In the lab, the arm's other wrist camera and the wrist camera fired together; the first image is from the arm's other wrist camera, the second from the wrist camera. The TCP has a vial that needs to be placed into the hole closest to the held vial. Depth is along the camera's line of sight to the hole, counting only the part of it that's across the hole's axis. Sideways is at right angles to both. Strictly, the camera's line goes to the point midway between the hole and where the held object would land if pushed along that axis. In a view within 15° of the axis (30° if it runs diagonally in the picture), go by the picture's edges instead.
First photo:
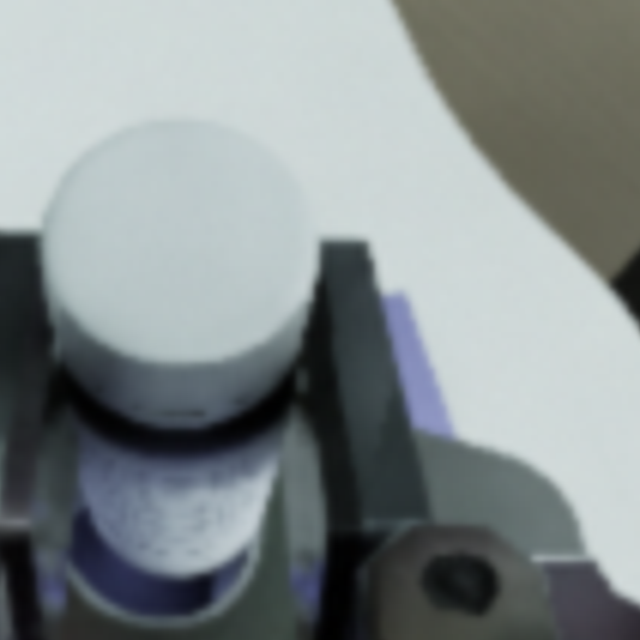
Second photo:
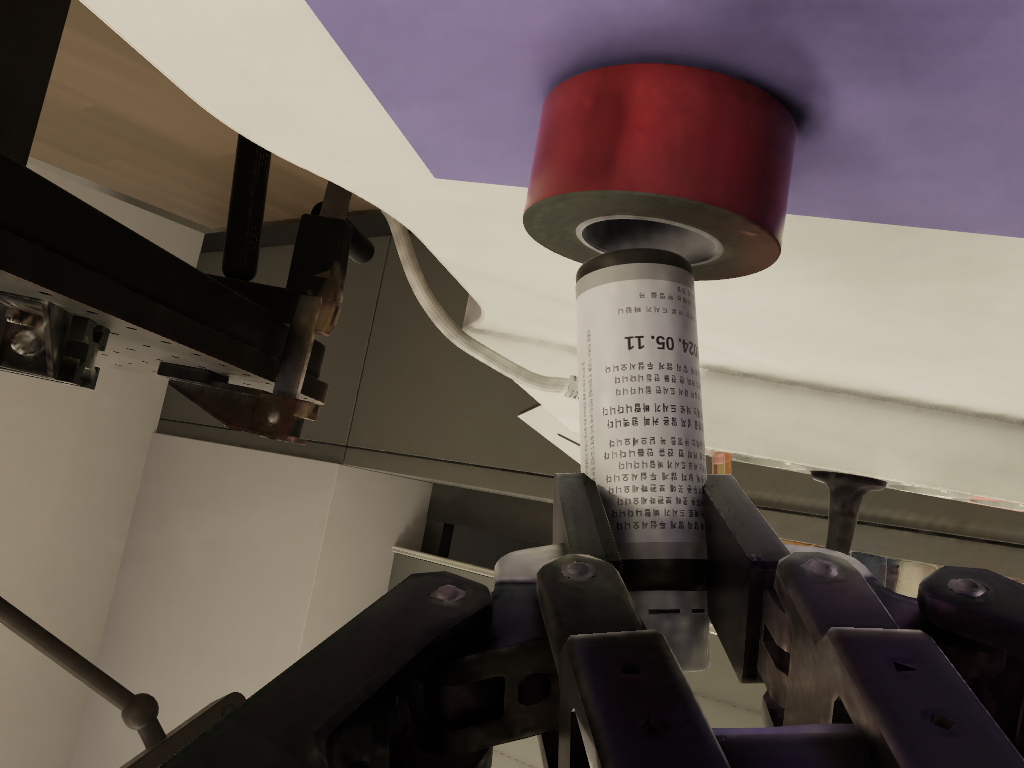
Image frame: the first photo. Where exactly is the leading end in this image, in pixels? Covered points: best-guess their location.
(177, 495)
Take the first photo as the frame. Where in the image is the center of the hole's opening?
(157, 524)
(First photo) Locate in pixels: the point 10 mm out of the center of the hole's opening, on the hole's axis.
(170, 499)
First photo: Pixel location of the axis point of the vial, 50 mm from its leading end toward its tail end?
(178, 367)
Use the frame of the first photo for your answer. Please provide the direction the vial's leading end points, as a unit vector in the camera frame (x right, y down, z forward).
[-0.05, 0.45, 0.89]
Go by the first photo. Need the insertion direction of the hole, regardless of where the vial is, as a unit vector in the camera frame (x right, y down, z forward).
[-0.23, 0.54, 0.81]
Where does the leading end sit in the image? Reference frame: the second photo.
(633, 267)
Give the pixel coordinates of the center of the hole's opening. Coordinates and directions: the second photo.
(648, 243)
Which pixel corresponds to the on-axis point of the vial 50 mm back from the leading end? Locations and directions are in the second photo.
(644, 513)
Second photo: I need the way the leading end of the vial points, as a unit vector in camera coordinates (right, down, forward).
[-0.01, -0.97, 0.24]
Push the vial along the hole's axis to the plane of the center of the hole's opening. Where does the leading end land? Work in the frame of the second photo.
(637, 245)
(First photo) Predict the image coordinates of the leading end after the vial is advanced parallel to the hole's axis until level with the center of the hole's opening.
(170, 507)
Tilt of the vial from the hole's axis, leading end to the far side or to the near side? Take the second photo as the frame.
far side
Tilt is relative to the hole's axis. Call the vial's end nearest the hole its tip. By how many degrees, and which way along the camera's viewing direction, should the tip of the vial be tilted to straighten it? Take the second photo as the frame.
5.4° toward the camera
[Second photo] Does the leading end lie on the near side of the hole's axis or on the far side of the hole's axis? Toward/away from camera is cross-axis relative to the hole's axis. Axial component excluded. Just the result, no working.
far side
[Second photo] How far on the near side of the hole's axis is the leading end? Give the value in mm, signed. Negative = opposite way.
-2.5
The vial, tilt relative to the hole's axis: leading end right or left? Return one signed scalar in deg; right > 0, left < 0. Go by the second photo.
-11.4
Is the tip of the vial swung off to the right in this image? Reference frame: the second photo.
No.
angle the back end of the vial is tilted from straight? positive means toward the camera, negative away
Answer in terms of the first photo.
+10.7°
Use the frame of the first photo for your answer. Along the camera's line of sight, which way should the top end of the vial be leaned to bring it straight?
Away from the camera
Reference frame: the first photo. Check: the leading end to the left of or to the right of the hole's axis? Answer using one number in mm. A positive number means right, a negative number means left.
0.5
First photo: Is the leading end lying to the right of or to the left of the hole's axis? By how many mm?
right, 0.5 mm
